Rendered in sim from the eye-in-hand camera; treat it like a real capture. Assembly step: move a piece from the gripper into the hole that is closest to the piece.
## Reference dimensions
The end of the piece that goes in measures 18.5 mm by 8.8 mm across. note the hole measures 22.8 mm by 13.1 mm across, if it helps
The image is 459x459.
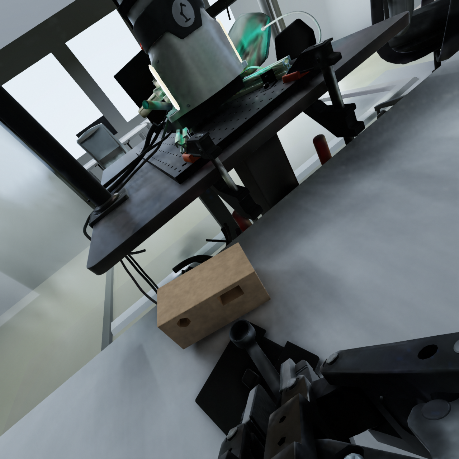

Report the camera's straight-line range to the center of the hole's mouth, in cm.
22.3 cm
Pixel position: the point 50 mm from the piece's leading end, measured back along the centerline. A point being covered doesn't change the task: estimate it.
(271, 375)
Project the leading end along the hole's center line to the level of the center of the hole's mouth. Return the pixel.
(227, 297)
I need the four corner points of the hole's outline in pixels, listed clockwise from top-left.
(216, 297), (238, 284), (244, 293), (223, 305)
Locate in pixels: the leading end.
(237, 325)
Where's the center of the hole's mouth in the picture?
(230, 295)
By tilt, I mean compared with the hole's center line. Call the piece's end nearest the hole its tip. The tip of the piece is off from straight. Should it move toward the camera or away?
toward
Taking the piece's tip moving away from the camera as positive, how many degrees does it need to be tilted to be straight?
-10°
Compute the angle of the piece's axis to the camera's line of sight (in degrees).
43 degrees
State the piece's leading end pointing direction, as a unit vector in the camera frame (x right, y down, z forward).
[-0.38, -0.24, 0.89]
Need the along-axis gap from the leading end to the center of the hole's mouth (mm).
32 mm
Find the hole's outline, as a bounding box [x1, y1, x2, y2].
[216, 284, 244, 305]
